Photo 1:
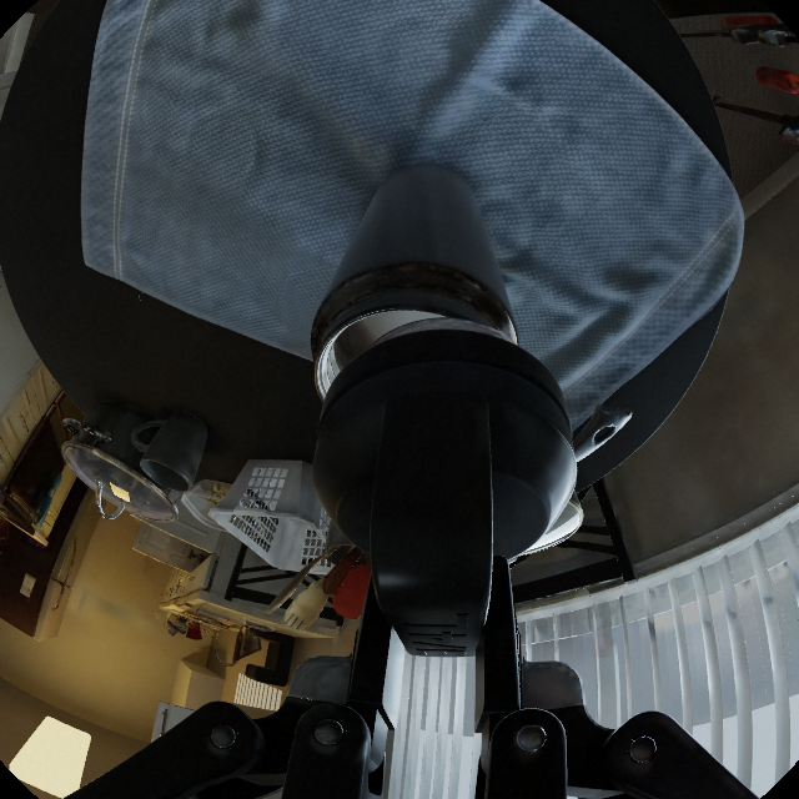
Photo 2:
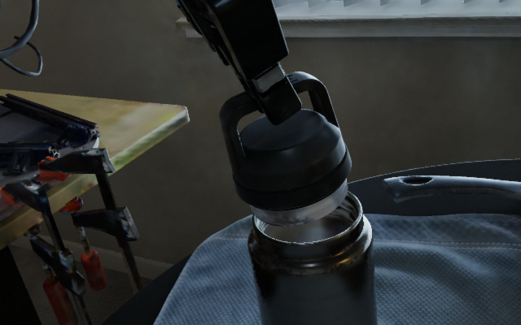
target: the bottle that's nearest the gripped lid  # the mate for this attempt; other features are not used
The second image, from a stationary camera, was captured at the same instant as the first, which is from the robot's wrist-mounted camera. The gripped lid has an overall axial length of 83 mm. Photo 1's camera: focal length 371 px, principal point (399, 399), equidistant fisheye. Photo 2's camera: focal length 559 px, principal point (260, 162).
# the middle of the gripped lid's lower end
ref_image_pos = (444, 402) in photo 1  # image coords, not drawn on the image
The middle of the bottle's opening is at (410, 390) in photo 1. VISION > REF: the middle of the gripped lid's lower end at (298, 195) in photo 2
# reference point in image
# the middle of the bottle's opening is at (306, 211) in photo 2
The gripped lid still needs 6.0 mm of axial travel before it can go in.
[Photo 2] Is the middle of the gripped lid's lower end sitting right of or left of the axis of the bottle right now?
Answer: left
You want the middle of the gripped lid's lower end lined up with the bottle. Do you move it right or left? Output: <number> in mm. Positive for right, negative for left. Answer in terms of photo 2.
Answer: 3.9
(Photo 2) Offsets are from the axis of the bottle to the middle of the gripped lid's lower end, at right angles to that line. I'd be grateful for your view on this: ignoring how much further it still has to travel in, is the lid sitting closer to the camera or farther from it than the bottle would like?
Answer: farther
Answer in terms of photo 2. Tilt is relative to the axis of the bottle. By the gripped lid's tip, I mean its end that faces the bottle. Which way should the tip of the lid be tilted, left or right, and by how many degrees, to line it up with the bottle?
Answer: Left, 7 degrees
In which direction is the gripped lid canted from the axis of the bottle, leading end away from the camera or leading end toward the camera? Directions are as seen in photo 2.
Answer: away
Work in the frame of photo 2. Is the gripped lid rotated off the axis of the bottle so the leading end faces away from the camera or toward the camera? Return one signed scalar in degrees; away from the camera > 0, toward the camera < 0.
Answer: 2
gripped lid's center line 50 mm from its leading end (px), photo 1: (443, 523)
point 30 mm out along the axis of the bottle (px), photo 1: (405, 458)
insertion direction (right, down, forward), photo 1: [0.08, -0.73, 0.68]
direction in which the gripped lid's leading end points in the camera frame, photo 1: [0.09, -0.63, 0.77]
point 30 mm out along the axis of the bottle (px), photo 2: (301, 172)
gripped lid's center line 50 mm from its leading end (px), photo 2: (281, 132)
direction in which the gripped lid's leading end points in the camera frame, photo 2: [0.26, 0.84, 0.48]
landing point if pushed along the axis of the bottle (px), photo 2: (299, 202)
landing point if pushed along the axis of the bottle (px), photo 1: (444, 390)
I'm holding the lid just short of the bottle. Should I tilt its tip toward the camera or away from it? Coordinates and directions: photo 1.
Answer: Toward the camera.
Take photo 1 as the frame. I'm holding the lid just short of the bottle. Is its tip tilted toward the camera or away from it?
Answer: Away from the camera.
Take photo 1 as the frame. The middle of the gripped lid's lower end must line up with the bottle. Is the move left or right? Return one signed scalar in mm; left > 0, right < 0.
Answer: 12.3
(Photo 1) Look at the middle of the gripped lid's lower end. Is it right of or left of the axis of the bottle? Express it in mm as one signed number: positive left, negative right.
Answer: -12.3
